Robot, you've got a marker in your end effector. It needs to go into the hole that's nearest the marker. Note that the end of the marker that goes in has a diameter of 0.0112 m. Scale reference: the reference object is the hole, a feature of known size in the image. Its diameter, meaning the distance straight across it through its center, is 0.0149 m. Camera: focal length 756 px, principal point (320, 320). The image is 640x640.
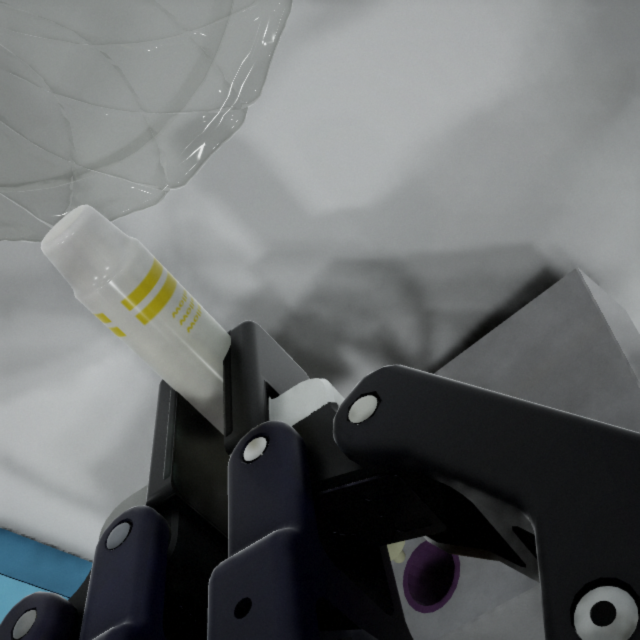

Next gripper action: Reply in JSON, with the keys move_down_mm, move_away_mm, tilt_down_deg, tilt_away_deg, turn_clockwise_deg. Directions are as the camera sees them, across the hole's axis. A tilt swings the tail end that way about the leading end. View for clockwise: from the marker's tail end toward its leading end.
{"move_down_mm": 0.3, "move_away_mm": -3.1, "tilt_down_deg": 14, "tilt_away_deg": 5, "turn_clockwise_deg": 0}
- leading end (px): (402, 559)
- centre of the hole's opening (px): (430, 574)
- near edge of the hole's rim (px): (451, 584)
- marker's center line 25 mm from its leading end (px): (344, 503)
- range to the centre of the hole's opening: 19.6 cm
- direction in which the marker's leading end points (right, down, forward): [0.57, 0.66, 0.48]
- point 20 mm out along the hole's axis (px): (373, 547)
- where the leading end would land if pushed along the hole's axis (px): (422, 569)
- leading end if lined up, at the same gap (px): (410, 564)
